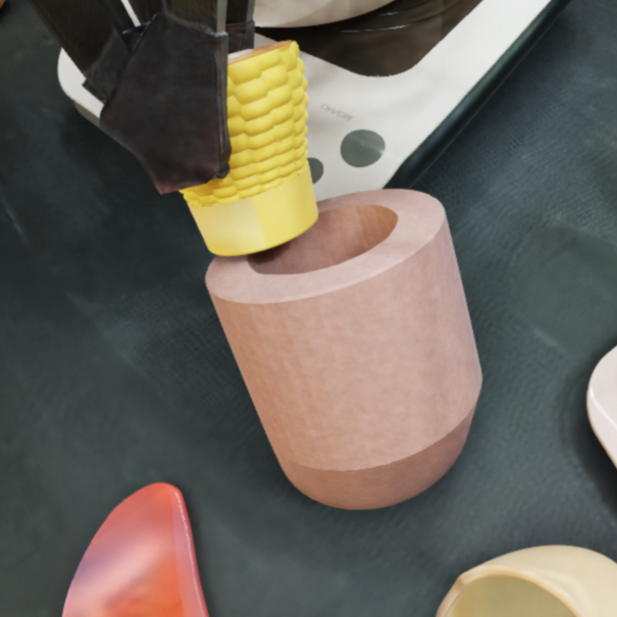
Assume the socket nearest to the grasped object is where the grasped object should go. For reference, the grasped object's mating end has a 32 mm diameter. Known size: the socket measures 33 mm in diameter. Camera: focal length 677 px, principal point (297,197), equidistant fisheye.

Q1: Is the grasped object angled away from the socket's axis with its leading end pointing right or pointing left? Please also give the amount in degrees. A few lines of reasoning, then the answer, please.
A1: Leading end at (263,231)
20 mm back along its center line: (236,148)
If it were straight, that would be at (235,148)
The difference has a component of 1.5 px right
At about 4.59 px/mm, that's 1.5 / 4.59 = 0.3 mm
Its back end leans asin(0.3 / 20) = 1° that way, so its leading end points left
Final answer: 1 deg left
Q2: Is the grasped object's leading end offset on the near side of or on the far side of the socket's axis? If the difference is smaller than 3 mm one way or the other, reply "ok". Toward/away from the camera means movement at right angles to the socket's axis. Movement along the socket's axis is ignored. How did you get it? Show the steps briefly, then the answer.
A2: Leading end at (263,231), socket at (322,237)
Gap along the axis ≈ 1.2 mm
Pushed straight in, it lands at (265,236)
Its miss has a component of 18.5 px to the far side
Scale that way ≈ 1.52 px/mm
Offset = 18.5 / 1.52 = 12.2 mm
Final answer: Far side
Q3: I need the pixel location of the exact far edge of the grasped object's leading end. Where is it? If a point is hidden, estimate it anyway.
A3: (260,215)
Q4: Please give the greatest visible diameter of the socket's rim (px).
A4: 157
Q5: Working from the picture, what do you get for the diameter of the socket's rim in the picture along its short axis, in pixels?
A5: 55
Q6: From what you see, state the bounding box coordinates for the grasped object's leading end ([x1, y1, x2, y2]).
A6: [208, 208, 319, 257]
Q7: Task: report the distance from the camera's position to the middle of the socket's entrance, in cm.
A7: 14.1 cm
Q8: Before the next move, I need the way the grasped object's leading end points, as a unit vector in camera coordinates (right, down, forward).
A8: [0.28, 0.92, 0.27]
